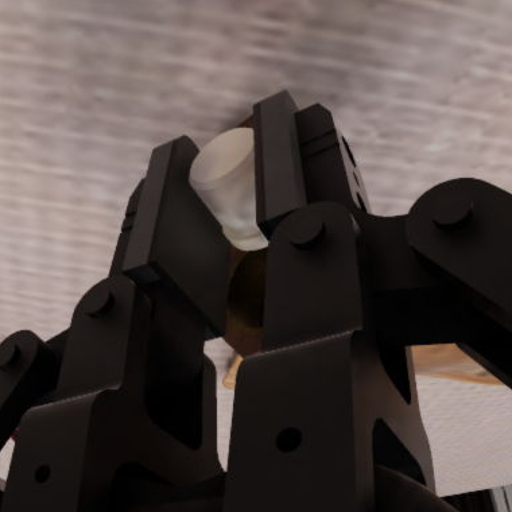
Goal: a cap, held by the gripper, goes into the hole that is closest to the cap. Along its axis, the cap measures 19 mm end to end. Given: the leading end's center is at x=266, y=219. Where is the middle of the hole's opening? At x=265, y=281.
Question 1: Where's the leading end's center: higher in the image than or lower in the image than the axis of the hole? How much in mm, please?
higher, 11.0 mm

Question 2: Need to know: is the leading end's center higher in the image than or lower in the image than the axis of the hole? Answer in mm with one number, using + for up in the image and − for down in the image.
11.0

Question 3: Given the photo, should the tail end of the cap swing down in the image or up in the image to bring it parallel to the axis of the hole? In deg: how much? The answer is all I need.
down, 15°

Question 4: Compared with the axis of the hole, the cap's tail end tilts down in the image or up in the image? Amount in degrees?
up, 15°

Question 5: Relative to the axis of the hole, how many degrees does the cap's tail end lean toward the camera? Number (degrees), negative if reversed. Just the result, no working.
1

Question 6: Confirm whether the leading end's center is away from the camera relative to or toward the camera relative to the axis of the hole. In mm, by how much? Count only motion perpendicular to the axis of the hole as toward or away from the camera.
toward, 2.1 mm

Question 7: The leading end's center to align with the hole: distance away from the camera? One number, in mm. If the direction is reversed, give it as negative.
2.1
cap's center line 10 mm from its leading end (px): x=243, y=184
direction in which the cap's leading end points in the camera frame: [0.48, 0.76, 0.44]
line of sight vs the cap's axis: 54°
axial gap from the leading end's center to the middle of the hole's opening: 11.7 mm
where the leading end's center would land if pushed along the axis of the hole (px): x=299, y=244
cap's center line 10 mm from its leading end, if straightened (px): x=234, y=194
